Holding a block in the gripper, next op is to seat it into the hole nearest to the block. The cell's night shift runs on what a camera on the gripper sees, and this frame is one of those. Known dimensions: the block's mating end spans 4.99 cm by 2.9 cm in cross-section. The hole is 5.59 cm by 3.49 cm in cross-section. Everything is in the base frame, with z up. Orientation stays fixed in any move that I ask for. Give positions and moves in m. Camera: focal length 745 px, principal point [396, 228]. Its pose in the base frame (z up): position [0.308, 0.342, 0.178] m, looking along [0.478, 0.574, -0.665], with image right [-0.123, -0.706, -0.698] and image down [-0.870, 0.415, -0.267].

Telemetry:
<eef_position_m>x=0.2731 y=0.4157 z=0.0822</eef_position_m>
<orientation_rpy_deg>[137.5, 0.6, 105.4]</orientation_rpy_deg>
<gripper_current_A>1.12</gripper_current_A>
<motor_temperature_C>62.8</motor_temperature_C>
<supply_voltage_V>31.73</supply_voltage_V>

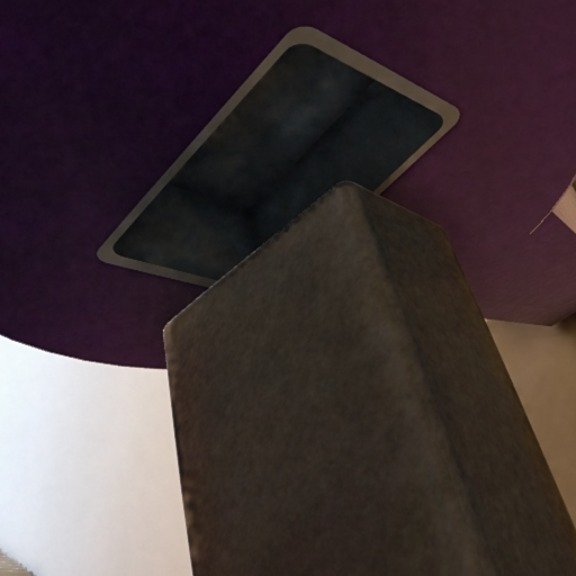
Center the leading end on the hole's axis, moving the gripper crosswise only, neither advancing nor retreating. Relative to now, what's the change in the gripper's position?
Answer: x=0.0021 y=-0.0097 z=0.0108
